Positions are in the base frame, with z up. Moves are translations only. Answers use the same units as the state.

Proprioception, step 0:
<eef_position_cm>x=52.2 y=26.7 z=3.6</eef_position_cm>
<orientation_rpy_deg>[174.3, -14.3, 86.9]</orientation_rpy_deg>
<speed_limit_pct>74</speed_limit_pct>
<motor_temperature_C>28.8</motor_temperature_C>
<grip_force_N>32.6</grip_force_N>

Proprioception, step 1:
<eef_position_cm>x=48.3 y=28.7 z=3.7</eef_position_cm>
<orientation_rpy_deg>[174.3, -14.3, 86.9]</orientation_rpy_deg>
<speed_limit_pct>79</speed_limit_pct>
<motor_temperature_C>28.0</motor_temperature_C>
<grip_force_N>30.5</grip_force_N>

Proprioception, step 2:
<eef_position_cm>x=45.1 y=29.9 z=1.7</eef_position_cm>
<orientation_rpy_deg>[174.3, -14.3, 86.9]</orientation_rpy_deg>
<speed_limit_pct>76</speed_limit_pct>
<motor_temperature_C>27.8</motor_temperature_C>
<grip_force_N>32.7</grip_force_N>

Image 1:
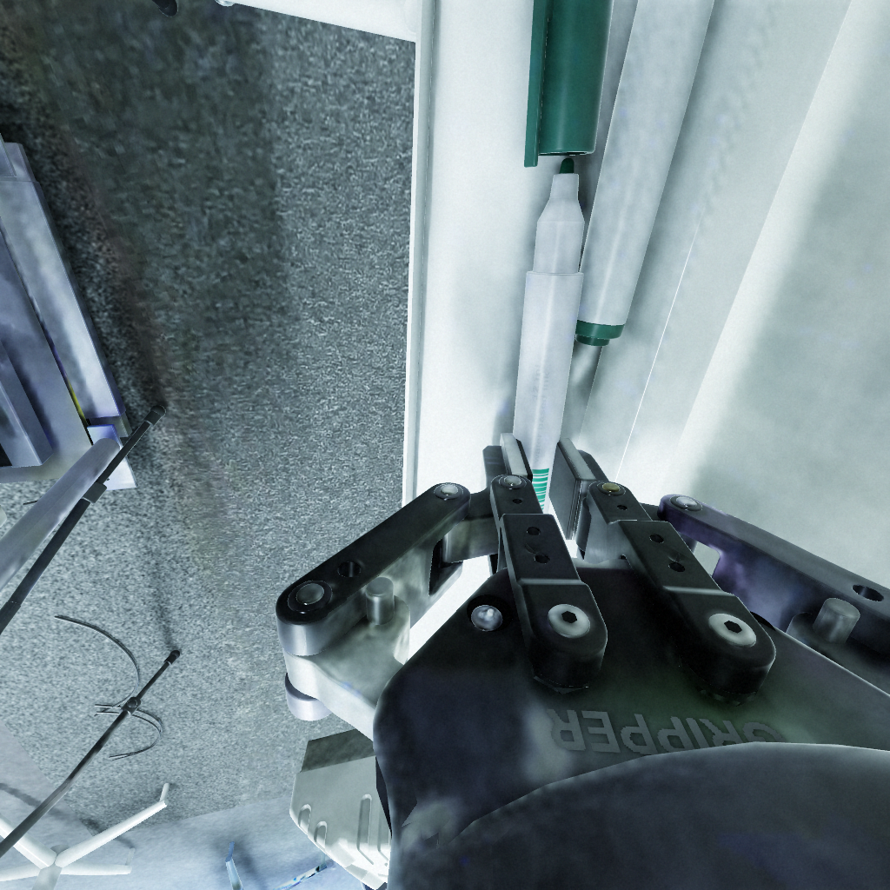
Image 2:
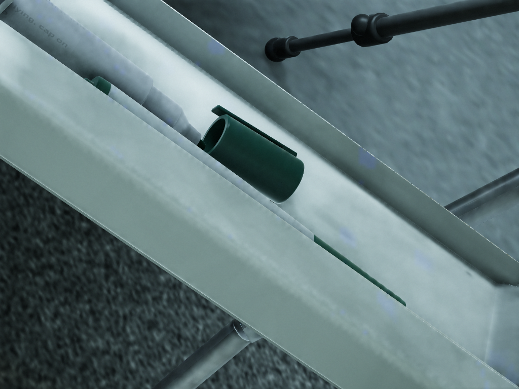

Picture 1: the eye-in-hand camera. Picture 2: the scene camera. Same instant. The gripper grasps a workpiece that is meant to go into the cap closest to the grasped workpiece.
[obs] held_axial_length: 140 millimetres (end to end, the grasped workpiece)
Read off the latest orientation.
[174.3, -14.3, 86.9]
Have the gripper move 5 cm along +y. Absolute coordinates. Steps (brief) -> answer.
Now at x=45.1 y=29.9 z=1.7
Move by x=0.0 y=5.0 z=0.0
x: 45.1 + 0.0 = 45.1
y: 29.9 + 5.0 = 34.9
z: 1.7 + 0.0 = 1.7
Answer: x=45.1 y=34.9 z=1.7
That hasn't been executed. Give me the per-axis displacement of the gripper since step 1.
x=-3.2 y=1.2 z=-2.0
